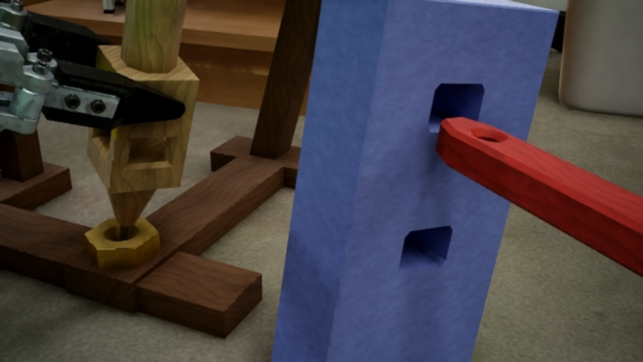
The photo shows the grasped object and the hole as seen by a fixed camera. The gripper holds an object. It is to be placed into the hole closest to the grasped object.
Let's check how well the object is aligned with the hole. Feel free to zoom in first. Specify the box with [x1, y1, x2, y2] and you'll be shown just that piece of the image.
[383, 40, 643, 300]
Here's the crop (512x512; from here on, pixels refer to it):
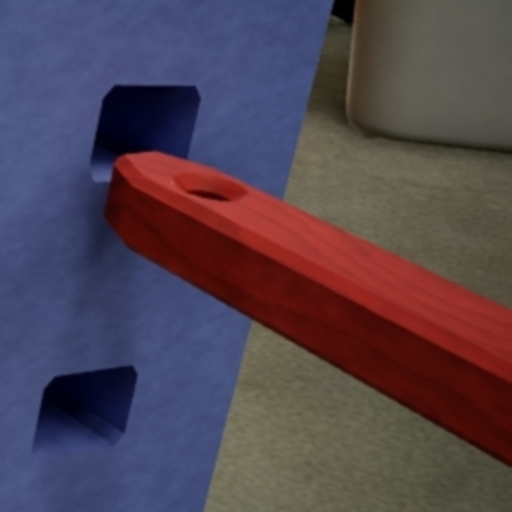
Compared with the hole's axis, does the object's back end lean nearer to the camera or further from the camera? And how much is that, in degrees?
Further, 1°
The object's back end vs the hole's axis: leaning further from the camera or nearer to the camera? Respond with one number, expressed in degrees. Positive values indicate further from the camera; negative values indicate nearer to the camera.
1
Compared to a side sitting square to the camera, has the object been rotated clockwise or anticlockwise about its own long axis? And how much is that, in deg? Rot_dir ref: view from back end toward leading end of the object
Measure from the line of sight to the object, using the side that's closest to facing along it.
Anticlockwise, 25°
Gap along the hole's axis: 3.3 mm
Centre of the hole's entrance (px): [145, 133]
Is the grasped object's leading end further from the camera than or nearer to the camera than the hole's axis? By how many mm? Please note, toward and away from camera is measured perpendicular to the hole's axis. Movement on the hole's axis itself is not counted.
Nearer, 2.7 mm
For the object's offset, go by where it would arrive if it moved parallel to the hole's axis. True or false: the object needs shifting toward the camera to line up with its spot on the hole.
False
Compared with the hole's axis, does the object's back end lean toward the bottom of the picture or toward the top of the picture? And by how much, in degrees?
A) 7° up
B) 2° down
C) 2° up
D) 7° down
B
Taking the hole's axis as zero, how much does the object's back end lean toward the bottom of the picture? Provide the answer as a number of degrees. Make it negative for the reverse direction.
2
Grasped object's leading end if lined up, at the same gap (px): [159, 139]
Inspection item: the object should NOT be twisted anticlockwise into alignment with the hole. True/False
True
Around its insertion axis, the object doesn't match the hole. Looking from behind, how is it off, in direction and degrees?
Counter-clockwise by 3°
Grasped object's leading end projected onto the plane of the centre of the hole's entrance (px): [112, 178]
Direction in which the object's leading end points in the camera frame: [-0.54, -0.40, 0.74]
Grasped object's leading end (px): [126, 184]
